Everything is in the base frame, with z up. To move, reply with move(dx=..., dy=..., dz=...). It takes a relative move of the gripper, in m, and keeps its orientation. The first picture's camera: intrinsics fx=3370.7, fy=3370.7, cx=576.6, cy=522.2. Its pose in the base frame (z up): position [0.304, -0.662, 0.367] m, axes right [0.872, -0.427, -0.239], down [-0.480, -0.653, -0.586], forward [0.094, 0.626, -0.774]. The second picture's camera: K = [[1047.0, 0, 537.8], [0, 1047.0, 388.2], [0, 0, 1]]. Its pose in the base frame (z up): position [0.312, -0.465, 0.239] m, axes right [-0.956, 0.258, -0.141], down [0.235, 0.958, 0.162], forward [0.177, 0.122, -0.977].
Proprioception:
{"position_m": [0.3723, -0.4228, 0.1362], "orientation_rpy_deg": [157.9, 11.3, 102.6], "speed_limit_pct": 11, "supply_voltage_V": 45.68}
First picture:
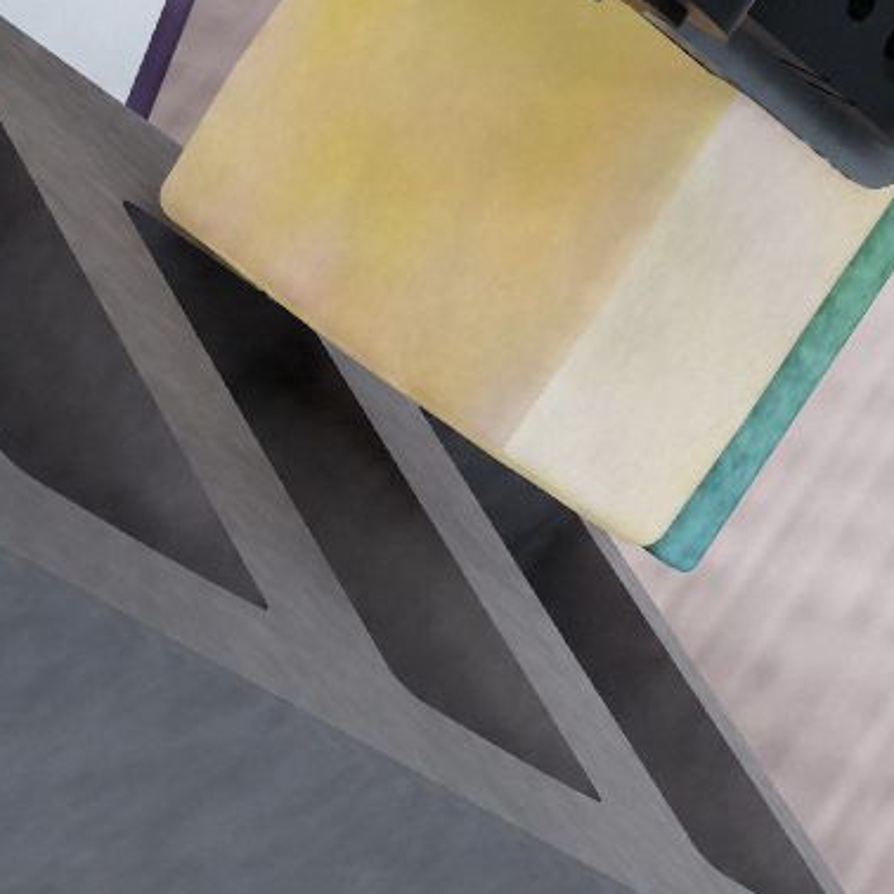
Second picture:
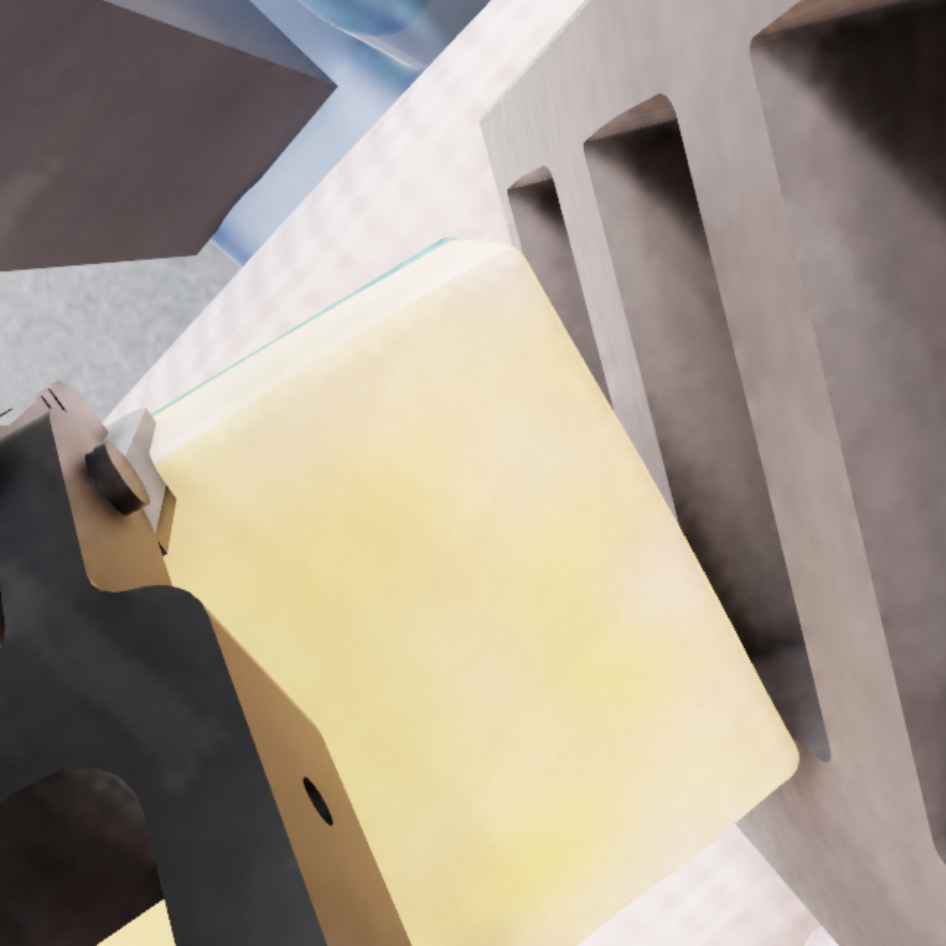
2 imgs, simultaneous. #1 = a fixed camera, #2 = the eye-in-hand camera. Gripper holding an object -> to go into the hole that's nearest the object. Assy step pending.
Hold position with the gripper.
move(dx=0.0000, dy=0.0000, dz=0.0000)
